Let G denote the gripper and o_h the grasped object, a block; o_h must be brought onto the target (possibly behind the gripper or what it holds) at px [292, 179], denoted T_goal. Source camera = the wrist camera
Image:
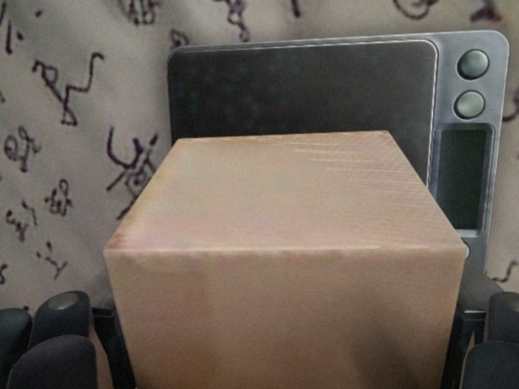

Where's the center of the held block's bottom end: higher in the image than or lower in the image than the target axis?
Lower
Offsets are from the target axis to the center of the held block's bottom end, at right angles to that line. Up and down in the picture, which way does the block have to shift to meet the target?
Up
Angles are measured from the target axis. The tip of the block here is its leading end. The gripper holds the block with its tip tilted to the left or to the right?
The tip is tilted to the left.
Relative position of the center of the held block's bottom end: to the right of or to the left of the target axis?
Right
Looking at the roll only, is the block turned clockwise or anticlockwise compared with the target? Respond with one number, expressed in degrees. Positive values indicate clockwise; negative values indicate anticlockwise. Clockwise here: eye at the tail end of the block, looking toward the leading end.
0
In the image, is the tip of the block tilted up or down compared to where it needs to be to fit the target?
up
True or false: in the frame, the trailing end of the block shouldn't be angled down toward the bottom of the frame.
True
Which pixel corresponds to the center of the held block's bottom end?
[283, 224]
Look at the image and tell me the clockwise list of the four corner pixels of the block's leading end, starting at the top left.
[176, 137], [389, 129], [374, 299], [200, 299]
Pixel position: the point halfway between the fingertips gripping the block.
[283, 254]
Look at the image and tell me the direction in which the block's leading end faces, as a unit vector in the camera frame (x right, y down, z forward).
[0.08, -0.46, 0.88]
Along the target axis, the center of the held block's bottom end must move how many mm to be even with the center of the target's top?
Can't tell exactly from nearly end-on: probably 23 to 41 mm. A side view would settle it.
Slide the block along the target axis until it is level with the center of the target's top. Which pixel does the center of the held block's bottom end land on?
[296, 198]
